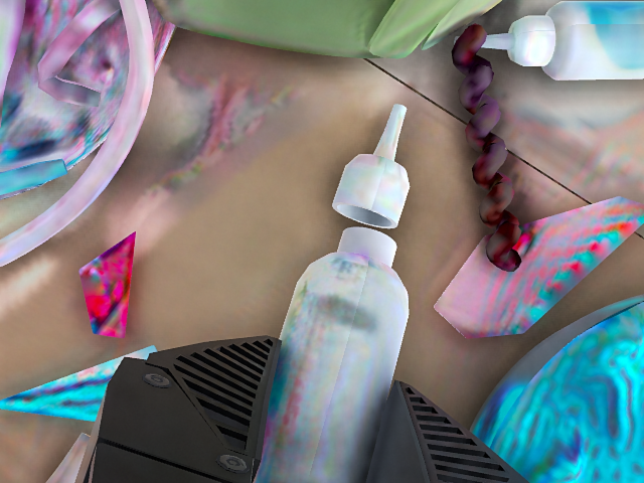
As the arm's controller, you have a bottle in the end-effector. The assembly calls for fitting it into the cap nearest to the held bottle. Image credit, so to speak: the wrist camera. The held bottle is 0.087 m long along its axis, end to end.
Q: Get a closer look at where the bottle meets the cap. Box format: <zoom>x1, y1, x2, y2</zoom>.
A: <zoom>230, 170, 530, 470</zoom>
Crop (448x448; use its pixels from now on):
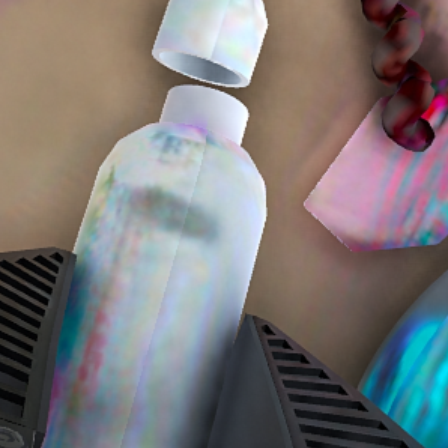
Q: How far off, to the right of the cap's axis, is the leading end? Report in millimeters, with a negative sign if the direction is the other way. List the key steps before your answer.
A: Leading end at (207, 105), cap at (200, 68)
Gap along the axis ≈ 8.0 mm
Pushed straight in, it lands at (220, 65)
Its miss has a component of 18.5 px right
Scale that way ≈ 5.27 px/mm
Offset = 18.5 / 5.27 = 3.5 mm
=> 3.5
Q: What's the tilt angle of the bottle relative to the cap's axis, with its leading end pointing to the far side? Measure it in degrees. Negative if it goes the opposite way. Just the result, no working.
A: 12
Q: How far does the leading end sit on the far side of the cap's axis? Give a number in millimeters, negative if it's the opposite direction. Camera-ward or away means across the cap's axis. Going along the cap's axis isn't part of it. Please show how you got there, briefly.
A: Leading end at (207, 105), cap at (200, 68)
Gap along the axis ≈ 8.0 mm
Pushed straight in, it lands at (220, 65)
Its miss has a component of 9.2 px to the near side
Scale that way ≈ 1.24 px/mm
Offset = 9.2 / 1.24 = 7.4 mm
=> -7.4
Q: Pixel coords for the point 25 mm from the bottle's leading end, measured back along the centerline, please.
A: (171, 229)
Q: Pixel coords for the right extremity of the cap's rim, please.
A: (242, 81)
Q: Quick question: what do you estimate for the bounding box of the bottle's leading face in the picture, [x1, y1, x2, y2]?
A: [167, 84, 248, 124]
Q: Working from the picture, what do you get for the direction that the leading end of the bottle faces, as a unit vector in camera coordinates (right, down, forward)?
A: [0.28, -0.88, 0.38]
